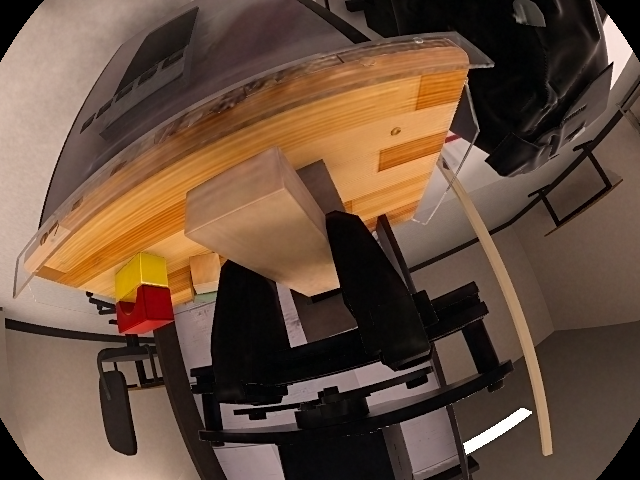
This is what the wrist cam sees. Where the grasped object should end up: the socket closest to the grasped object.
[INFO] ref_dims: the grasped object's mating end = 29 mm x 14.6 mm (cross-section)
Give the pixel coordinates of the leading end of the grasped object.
(330, 277)
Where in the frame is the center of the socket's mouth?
(328, 282)
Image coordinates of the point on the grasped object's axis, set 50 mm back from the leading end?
(293, 249)
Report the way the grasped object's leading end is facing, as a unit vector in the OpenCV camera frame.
[0.30, 0.34, 0.89]
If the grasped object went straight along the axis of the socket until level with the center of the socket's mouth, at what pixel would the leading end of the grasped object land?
(331, 277)
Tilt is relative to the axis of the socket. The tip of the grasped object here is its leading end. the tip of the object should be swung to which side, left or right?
left
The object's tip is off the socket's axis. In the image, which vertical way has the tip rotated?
Down
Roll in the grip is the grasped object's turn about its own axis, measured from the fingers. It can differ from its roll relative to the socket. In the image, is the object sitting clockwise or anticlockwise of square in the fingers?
clockwise
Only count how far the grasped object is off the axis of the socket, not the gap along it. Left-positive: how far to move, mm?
1.6 mm
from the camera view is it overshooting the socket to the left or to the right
to the right
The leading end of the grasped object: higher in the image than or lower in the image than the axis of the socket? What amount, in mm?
Higher, 2.5 mm
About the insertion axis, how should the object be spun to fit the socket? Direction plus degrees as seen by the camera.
CCW 5°
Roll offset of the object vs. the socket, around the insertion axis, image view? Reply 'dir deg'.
cw 5
